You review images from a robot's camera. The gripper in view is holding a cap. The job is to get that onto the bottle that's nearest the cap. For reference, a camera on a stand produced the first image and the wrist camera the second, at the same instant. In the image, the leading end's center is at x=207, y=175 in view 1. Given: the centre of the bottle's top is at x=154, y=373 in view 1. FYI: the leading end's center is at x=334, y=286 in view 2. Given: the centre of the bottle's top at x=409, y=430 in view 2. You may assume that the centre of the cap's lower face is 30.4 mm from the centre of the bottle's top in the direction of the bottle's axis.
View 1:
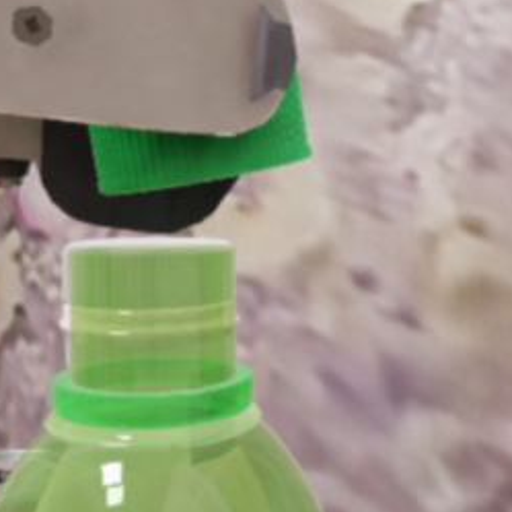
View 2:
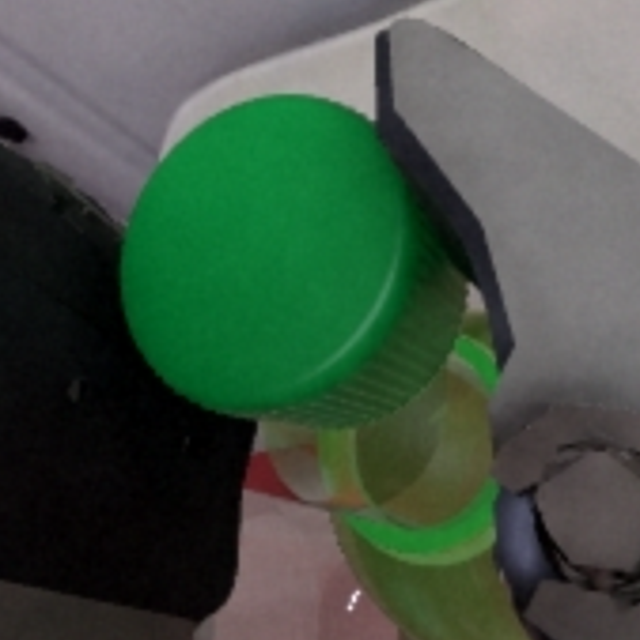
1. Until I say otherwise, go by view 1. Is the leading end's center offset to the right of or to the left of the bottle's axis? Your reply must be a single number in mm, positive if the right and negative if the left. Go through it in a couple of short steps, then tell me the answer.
Leading end at x=207, y=175, bottle at x=154, y=373
Gap along the axis ≈ 30.4 mm
Pushed straight on, it lands at x=209, y=380
Its miss has a component of 54.6 px to the right
Scale that way ≈ 6.66 px/mm
Offset = 54.6 / 6.66 = 8.2 mm
So: 8.2

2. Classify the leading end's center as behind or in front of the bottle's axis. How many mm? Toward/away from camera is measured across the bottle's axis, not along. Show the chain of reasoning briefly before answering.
View 1: leading end at x=207, y=175, bottle at x=154, y=373
View 2: leading end at x=334, y=286, bottle at x=409, y=430
Let g be the gap along the axis, d the offset away from view 1's camera, and s the offset to the right in view 1
s ≈ 8.2 mm
In view 1 it looks 28.5 mm out along the axis: 0.98 g + 0.2 d - 0.01 s = 28.5
In view 2 it looks -10.3 mm across the axis (down is positive): 0.73 d - 0.68 s = -10.3
Solving: g = 30.5 mm, d = -6.5 mm
So: 6.5 mm in front

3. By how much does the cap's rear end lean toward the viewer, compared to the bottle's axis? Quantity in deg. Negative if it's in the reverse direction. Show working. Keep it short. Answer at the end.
If it were straight, the cap would be seen about 90° from end-on
It's seen about 87° from end-on
Its rear end leans 90 - 87 = 3° toward the viewer, so its leading end points away from the viewer
So: 3

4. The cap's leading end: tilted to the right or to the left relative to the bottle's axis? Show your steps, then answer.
Leading end at x=207, y=175
10 mm back along its center line: x=195, y=107
If it were straight, that would be at x=207, y=106
The difference has a component of 11.9 px to the left
At about 6.87 px/mm, that's 11.9 / 6.87 = 1.7 mm
Its rear end leans asin(1.7 / 10) = 10° that way, so its leading end points to the right
So: right
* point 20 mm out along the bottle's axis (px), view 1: x=153, y=243
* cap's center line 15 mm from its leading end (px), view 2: x=278, y=251
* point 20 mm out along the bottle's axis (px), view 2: x=346, y=396
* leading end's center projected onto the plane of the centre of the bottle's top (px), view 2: x=429, y=359

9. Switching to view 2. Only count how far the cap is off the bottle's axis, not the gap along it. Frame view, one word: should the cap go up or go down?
down

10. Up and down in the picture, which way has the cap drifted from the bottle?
Up
